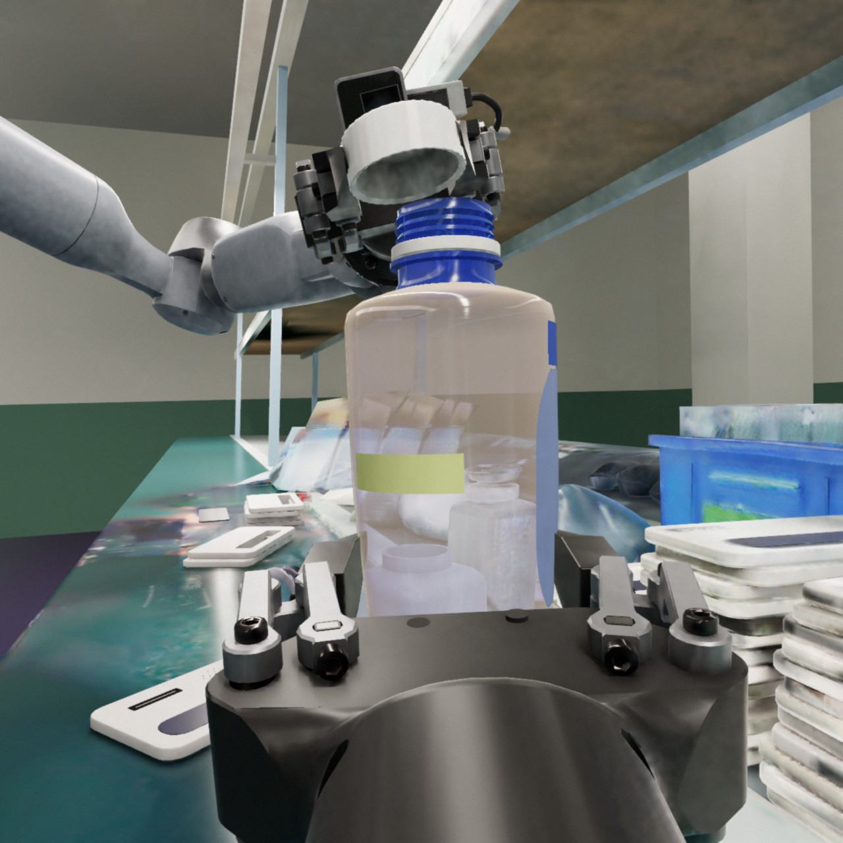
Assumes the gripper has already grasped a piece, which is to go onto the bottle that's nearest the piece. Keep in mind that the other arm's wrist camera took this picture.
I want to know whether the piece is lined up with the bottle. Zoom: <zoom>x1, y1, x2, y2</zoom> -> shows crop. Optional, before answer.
<zoom>300, 0, 630, 330</zoom>
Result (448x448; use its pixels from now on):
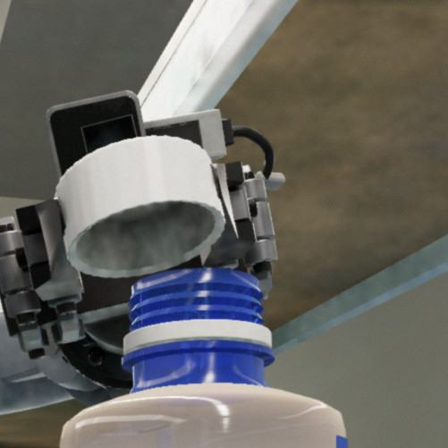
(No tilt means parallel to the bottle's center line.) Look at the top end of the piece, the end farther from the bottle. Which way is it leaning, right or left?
Left
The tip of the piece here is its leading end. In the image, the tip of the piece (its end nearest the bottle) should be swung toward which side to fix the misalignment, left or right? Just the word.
left
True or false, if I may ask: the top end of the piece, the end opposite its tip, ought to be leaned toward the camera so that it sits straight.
True
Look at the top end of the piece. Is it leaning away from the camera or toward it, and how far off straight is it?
Away from the camera, 6 degrees
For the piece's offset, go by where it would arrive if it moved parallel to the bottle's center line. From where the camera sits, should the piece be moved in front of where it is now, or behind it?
behind
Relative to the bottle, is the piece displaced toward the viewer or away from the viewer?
Toward the viewer
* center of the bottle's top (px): [195, 286]
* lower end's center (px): [146, 242]
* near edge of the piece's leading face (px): [141, 204]
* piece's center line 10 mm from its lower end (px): [137, 201]
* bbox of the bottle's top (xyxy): [131, 267, 259, 303]
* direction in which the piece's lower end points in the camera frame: [0.21, 0.97, -0.08]
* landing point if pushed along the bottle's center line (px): [147, 279]
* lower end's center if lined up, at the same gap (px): [194, 250]
